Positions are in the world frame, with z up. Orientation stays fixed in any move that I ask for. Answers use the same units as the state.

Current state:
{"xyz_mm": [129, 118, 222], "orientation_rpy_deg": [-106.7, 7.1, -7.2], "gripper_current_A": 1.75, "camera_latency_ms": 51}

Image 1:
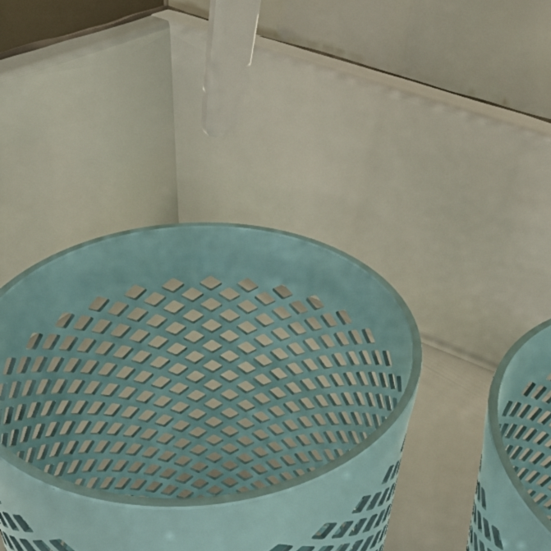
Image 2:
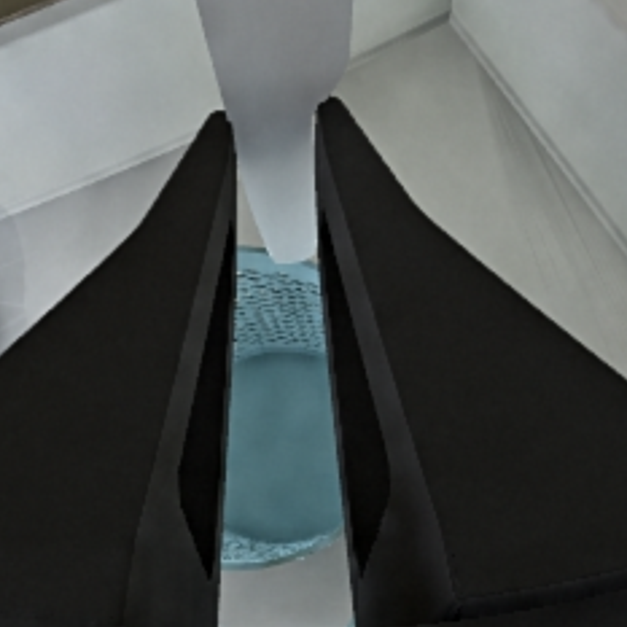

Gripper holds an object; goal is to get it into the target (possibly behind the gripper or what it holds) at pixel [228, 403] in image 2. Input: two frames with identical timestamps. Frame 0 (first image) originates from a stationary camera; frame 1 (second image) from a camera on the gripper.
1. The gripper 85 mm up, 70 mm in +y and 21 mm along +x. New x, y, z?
[150, 188, 307]
